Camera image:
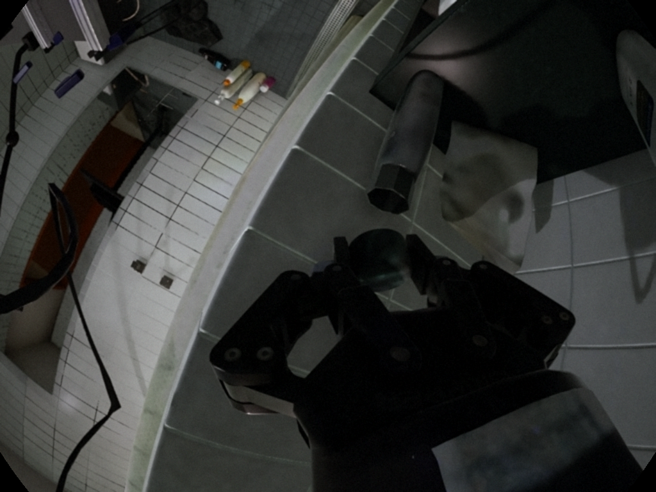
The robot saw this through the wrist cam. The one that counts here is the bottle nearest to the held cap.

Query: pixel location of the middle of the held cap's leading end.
[376, 245]
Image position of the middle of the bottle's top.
[387, 201]
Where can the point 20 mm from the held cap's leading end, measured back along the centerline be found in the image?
[381, 274]
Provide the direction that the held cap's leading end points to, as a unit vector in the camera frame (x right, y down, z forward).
[-0.05, -0.81, 0.58]
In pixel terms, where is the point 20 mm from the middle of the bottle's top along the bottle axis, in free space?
[378, 226]
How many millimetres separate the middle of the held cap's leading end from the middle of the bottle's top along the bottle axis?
32.7 mm
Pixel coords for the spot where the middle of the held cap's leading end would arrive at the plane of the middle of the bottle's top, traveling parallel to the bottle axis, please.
[390, 202]
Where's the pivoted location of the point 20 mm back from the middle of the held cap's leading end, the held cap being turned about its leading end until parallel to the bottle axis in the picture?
[366, 275]
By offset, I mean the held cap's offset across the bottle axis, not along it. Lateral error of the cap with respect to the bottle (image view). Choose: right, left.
Right
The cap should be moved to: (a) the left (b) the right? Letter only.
a
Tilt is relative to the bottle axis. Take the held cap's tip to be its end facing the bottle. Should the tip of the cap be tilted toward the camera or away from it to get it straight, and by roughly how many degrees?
Toward the camera, 16°
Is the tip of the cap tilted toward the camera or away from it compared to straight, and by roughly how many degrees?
Away from the camera, 16°
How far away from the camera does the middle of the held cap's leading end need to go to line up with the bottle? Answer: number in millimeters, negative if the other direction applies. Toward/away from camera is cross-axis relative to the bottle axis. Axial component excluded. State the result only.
0.2
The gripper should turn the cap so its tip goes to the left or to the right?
So the tip goes to the right.
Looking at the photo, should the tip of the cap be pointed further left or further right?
It should be pointed further right.
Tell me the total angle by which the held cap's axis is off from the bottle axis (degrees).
28 deg
